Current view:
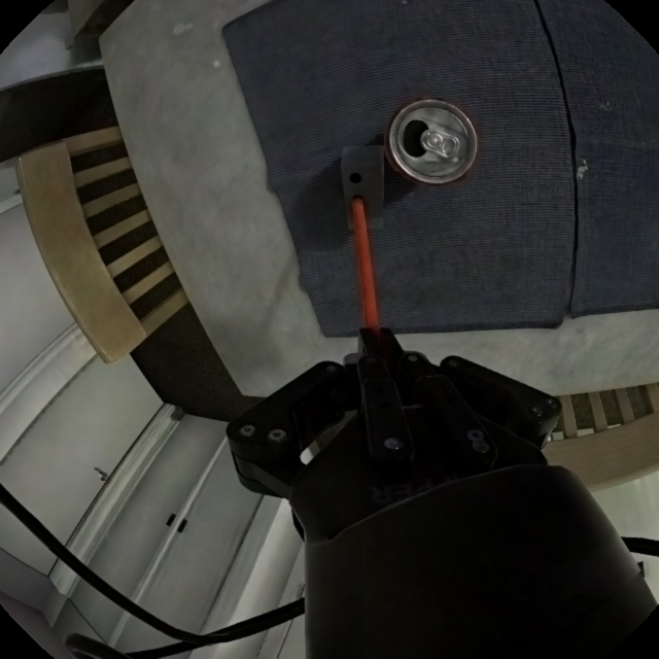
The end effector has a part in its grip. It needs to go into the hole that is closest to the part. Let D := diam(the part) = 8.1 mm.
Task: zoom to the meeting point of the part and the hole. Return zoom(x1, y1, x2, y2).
zoom(300, 140, 410, 250)
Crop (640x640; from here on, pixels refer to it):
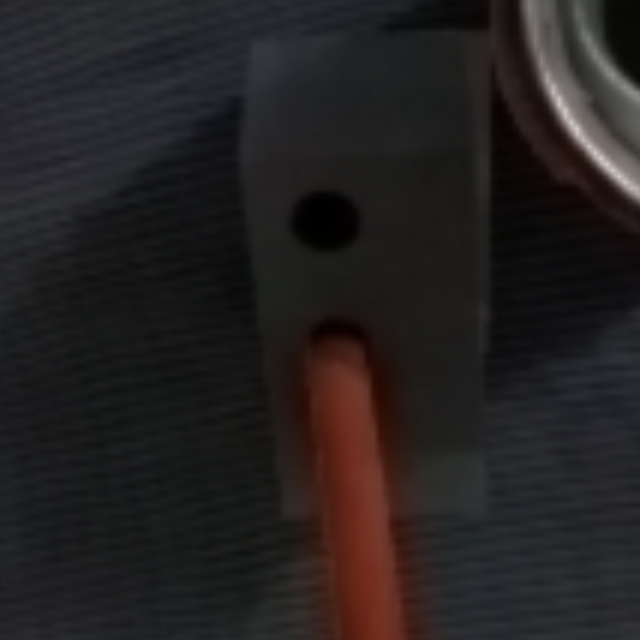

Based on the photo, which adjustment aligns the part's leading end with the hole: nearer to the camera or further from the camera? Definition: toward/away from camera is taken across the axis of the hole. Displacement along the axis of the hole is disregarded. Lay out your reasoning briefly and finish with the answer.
Leading end at (334, 352), hole at (337, 347)
Gap along the axis ≈ 7.9 mm
Pushed straight in, it lands at (335, 322)
Its miss has a component of 24.9 px nearer to the camera
Scale that way ≈ 5.61 px/mm
Offset = 24.9 / 5.61 = 4.4 mm
So: Further

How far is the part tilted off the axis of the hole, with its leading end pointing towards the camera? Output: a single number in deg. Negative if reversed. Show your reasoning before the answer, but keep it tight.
If it were straight, the part would be seen about 34° from end-on
It's seen about 44° from end-on
Its back end leans 44 - 34 = 10° further from the camera, so its leading end points nearer to the camera
So: +10

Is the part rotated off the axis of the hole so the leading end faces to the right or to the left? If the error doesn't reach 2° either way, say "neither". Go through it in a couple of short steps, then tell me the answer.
Leading end at (334, 352)
30 mm back along its center line: (355, 508)
If it were straight, that would be at (331, 482)
The difference has a component of 24.0 px to the right
At about 7.8 px/mm, that's 24.0 / 7.8 = 3.1 mm
Its back end leans asin(3.1 / 30) = 6° that way, so its leading end points to the left
So: Left

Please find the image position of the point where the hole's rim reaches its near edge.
(337, 319)

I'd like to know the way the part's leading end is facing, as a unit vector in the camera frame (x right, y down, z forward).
[-0.03, -0.93, 0.37]

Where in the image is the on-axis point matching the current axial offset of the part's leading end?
(336, 377)
